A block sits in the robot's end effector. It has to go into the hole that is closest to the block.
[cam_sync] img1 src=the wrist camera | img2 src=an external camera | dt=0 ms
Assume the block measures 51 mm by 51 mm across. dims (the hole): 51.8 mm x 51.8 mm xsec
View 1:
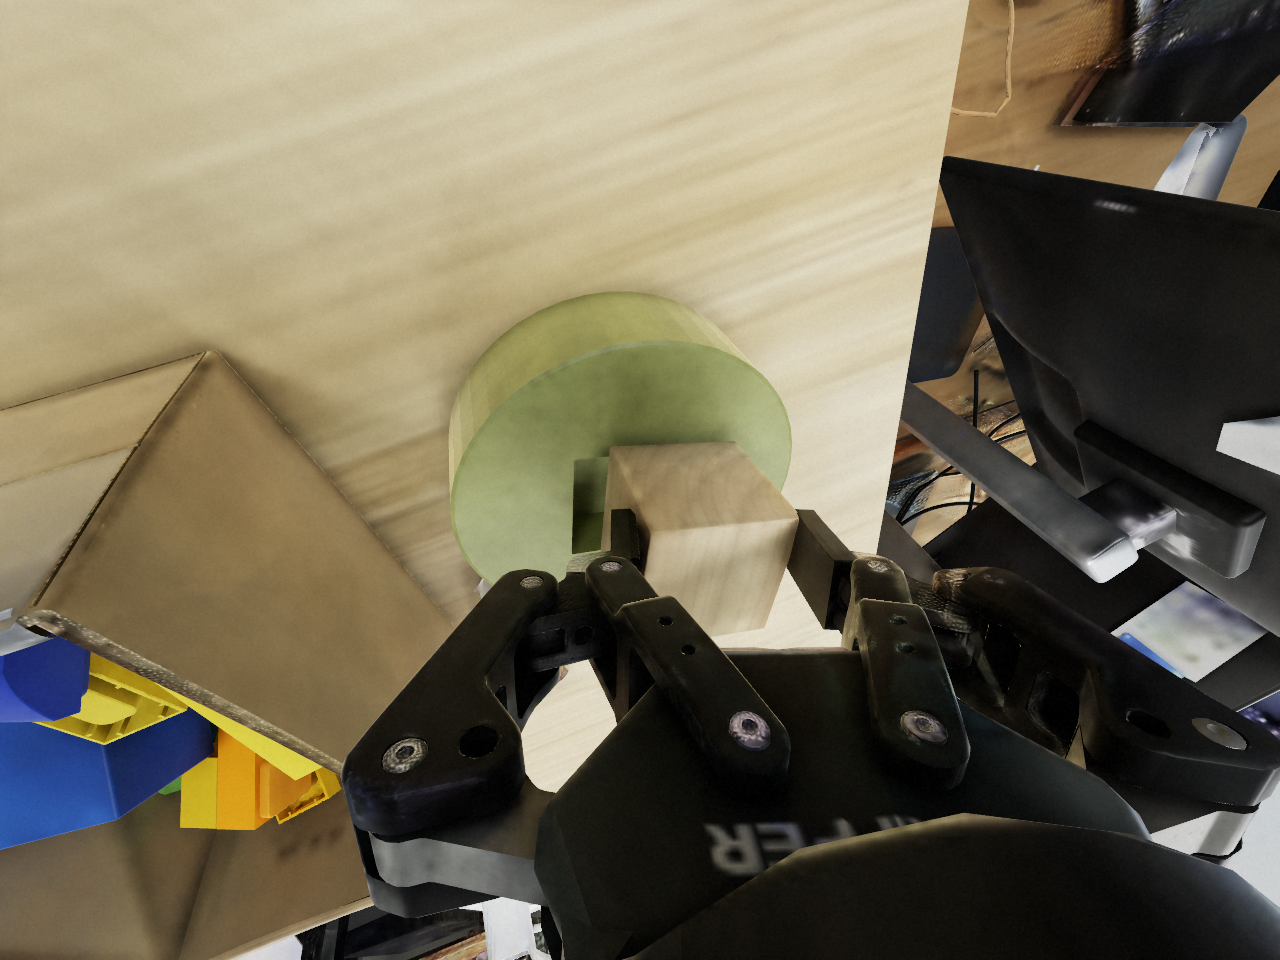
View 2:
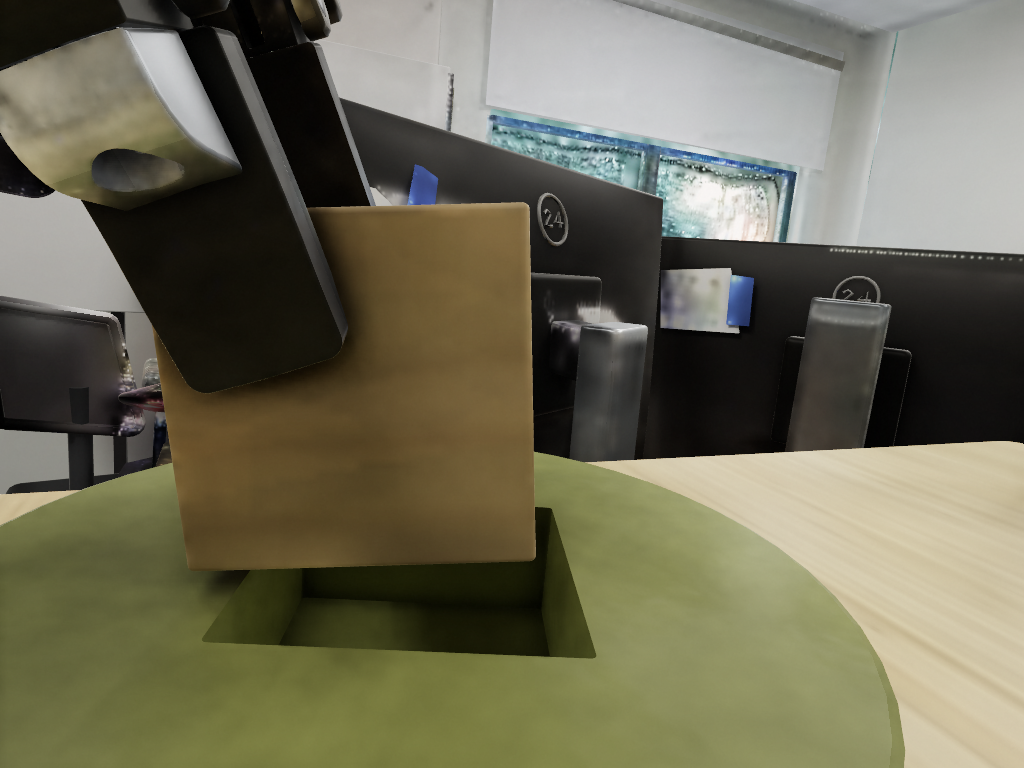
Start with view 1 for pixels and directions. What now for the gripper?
Tilt the block's rear end 6 degrees away from the viewer, pivoting on its leading end. Turn it 2 degrees anticlockwise, as seen from its rear end. Move the block 13 mm to the left and 1 mm away from the viewer. Then push it straight in.
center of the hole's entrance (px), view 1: (634, 503)
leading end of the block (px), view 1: (665, 497)
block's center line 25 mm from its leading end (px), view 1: (687, 537)
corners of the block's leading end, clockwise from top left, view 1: (609, 445), (735, 440), (711, 540), (599, 552)
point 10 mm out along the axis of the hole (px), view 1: (641, 519)
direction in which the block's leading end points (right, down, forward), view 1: [-0.28, -0.54, 0.79]
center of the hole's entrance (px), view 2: (419, 558)
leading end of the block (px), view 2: (391, 499)
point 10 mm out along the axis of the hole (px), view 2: (423, 503)
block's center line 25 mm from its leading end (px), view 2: (382, 367)
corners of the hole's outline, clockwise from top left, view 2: (305, 493), (551, 507), (597, 658), (199, 642)
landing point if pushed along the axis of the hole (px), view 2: (389, 529)
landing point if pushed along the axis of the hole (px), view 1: (661, 488)
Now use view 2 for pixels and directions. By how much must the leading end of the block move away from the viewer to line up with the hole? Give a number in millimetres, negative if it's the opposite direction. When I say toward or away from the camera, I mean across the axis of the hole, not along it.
-11
